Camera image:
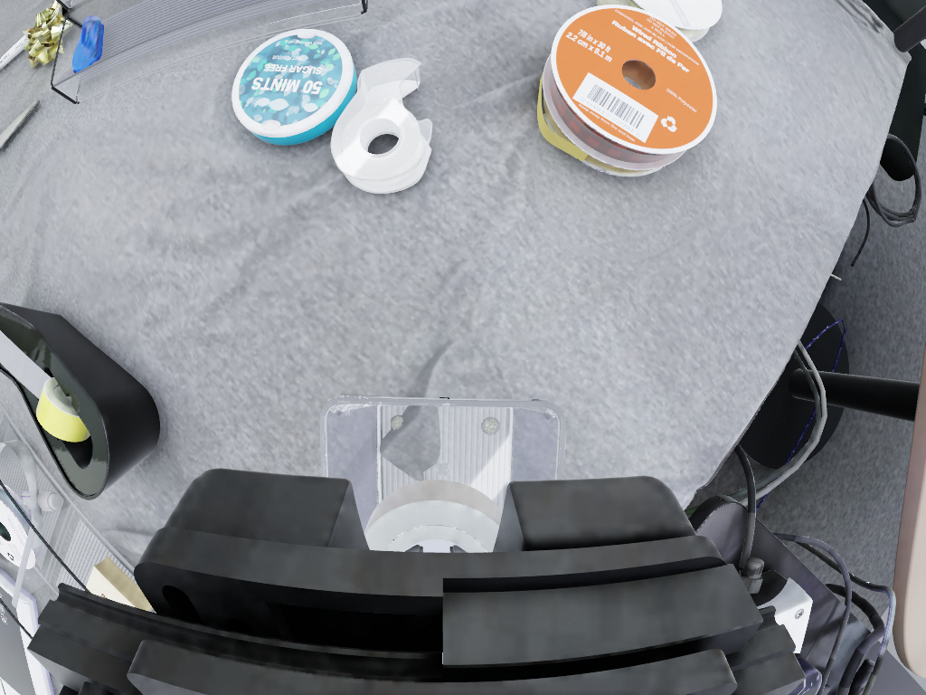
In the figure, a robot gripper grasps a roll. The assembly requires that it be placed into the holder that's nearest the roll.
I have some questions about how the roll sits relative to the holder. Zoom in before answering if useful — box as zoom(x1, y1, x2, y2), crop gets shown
zoom(170, 250, 610, 690)
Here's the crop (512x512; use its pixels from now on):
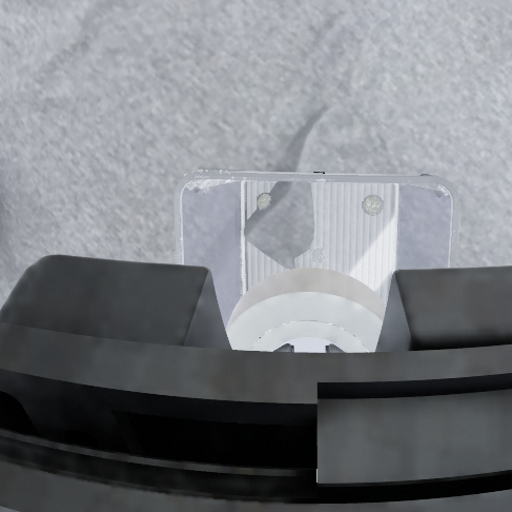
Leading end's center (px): (311, 344)
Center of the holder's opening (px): (314, 312)
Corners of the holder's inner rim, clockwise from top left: (179, 177), (454, 182), (436, 419), (193, 414)
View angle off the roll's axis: 30 degrees
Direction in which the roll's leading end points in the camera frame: [-0.01, -0.10, 0.99]
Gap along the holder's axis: 25 mm
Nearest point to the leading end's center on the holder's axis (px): (312, 342)
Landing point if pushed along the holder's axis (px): (313, 314)

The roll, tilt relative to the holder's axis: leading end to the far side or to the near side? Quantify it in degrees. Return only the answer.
4 degrees to the near side

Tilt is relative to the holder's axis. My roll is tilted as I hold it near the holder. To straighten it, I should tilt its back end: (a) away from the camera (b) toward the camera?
b
